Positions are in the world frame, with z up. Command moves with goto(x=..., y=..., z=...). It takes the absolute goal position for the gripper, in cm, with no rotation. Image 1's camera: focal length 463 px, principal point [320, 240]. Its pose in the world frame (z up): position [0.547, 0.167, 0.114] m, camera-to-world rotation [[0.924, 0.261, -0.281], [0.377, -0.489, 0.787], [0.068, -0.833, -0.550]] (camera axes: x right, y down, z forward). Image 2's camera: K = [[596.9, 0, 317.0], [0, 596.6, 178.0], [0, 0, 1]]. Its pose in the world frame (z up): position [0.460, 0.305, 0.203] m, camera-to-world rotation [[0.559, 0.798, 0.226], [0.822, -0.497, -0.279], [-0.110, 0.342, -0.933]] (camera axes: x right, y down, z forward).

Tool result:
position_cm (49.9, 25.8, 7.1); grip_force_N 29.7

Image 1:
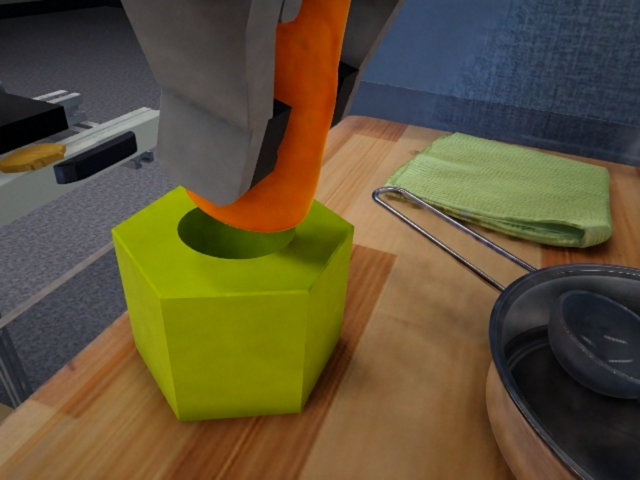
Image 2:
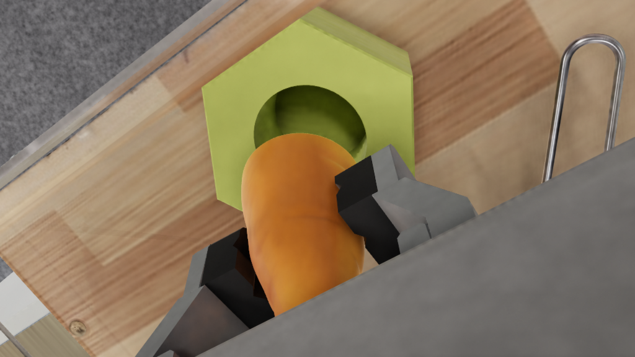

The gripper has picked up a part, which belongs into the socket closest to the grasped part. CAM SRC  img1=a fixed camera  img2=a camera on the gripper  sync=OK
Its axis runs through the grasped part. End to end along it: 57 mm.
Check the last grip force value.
29.7 N
